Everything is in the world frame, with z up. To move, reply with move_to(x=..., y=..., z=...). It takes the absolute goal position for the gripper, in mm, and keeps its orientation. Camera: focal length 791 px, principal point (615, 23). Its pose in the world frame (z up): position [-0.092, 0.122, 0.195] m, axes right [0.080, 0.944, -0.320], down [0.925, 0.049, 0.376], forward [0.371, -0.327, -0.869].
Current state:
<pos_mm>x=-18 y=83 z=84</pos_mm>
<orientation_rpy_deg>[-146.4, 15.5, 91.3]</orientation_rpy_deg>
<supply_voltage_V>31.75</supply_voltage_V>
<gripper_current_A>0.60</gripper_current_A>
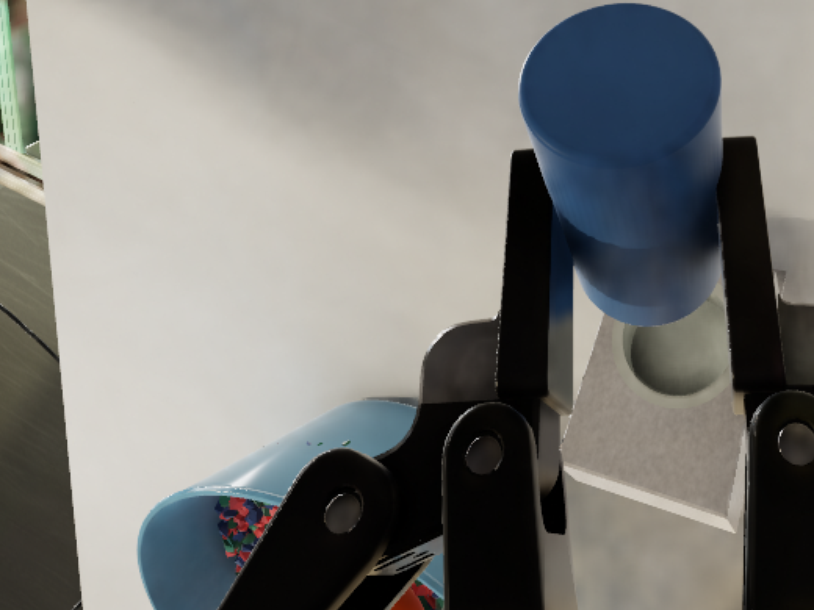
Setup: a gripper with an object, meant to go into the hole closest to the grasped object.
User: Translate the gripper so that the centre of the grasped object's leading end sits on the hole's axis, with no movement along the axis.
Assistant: move_to(x=-21, y=77, z=79)

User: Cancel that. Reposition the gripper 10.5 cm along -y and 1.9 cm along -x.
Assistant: move_to(x=-37, y=-22, z=84)
